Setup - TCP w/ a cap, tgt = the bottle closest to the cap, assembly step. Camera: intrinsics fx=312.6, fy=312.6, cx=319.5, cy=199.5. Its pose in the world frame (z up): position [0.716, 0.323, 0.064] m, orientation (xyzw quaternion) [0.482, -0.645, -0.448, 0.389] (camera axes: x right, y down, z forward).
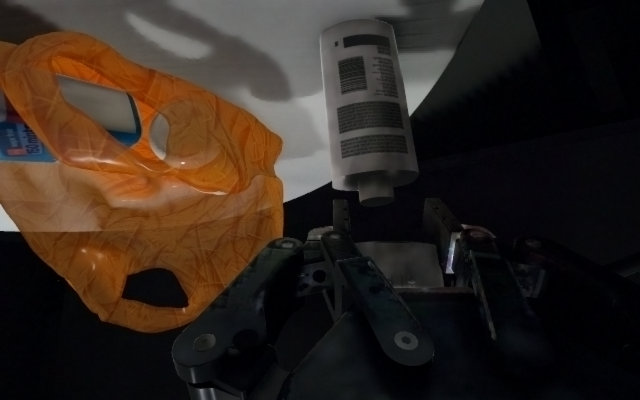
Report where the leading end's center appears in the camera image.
(388, 249)
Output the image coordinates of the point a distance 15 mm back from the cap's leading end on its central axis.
(391, 280)
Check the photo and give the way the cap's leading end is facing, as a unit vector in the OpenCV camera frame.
[0.02, -0.91, 0.42]
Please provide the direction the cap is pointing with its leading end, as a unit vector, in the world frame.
[-0.15, -0.06, -0.99]
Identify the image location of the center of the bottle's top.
(377, 201)
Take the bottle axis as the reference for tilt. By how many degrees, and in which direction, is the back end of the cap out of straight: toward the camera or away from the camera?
9°, toward the camera
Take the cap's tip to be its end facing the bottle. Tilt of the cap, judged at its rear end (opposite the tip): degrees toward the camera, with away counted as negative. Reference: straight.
9°
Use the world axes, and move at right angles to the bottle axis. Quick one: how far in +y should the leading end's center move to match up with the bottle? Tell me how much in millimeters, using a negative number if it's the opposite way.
2.6
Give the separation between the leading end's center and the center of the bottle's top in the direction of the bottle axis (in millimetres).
25.3 mm
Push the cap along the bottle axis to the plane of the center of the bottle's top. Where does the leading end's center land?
(382, 201)
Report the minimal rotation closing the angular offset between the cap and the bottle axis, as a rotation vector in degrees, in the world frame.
[3, -9, 0]
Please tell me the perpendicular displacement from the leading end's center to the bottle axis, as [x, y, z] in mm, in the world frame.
[0.2, 2.6, 0.0]
